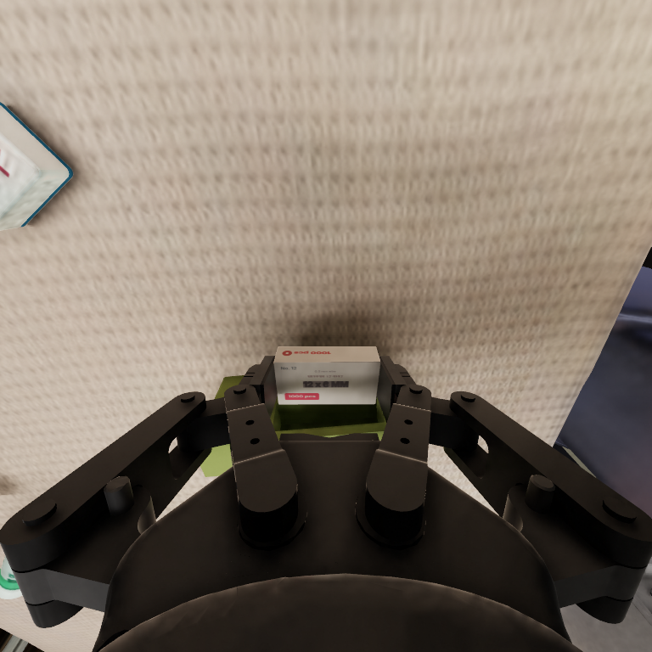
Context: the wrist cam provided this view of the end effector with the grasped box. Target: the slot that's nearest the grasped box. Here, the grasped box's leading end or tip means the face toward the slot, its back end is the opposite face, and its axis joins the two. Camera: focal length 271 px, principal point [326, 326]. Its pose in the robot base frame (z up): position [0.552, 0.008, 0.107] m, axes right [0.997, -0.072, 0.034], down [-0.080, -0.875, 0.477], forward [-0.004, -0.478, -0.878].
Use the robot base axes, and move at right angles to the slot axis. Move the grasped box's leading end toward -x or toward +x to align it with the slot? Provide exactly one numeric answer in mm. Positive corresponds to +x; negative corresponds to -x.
0
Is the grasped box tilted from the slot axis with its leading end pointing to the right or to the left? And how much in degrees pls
4° left
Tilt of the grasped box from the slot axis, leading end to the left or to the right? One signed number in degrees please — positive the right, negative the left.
-4
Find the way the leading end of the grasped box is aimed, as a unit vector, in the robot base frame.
[-0.07, -1.00, -0.01]
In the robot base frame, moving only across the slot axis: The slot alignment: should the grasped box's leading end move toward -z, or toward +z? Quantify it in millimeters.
10 mm +z
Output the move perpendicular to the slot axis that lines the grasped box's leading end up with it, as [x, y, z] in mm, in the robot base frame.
[-0.2, 0.0, 10.2]
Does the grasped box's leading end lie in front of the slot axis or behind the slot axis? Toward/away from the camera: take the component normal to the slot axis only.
behind
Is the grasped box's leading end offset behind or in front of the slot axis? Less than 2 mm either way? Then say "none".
behind
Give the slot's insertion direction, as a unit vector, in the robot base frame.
[0.00, -1.00, 0.00]
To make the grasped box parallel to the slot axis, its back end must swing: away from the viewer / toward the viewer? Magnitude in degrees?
1° away
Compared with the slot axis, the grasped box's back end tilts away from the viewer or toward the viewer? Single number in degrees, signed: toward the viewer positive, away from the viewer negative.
1
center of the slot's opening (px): [327, 412]
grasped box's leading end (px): [326, 395]
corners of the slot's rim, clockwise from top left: [276, 403], [377, 395], [385, 422], [271, 431]
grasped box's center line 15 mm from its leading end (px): [327, 375]
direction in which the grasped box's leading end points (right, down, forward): [0.00, 0.87, 0.49]
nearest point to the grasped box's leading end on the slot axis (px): [327, 408]
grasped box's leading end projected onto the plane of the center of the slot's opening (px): [327, 399]
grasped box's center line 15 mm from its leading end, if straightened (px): [325, 375]
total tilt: 4°
